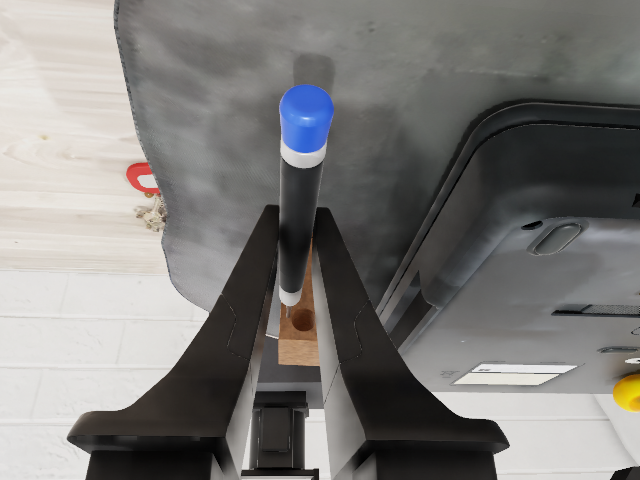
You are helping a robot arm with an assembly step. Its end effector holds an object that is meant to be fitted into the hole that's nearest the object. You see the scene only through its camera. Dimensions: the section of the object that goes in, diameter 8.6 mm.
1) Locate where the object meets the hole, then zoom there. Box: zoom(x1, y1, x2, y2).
zoom(230, 270, 340, 380)
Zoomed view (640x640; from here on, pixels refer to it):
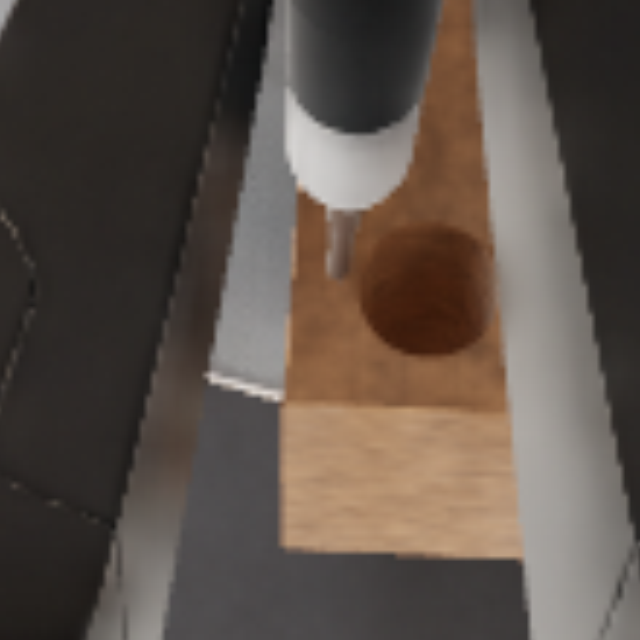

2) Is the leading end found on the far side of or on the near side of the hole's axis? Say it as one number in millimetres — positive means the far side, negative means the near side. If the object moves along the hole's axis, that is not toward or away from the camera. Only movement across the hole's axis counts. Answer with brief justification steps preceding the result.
Leading end at (338, 281), hole at (429, 289)
Gap along the axis ≈ 1.1 mm
Pushed straight in, it lands at (338, 287)
Its miss has a component of 5.7 px to the near side
Scale that way ≈ 13.94 px/mm
Offset = 5.7 / 13.94 = 0.4 mm
So: -0.4

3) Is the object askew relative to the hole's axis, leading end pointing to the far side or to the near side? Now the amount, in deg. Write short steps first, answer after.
Leading end at (338, 281)
30 mm back along its center line: (356, 72)
If it were straight, that would be at (346, 109)
The difference has a component of 38.6 px to the far side
At about 15.53 px/mm, that's 38.6 / 15.53 = 2.5 mm
Its rear end leans asin(2.5 / 30) = 5° that way, so its leading end points to the near side
So: Near side, 5°

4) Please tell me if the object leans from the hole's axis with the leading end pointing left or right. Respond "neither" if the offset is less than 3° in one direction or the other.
neither

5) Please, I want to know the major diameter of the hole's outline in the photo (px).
143 px

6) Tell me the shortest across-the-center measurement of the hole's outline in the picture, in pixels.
135 px

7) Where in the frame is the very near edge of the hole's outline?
(423, 357)

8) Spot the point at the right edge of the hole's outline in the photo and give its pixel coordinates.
(500, 294)

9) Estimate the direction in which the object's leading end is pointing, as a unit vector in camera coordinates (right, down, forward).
[-0.09, 0.54, 0.83]

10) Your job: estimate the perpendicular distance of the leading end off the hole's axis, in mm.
6.2 mm
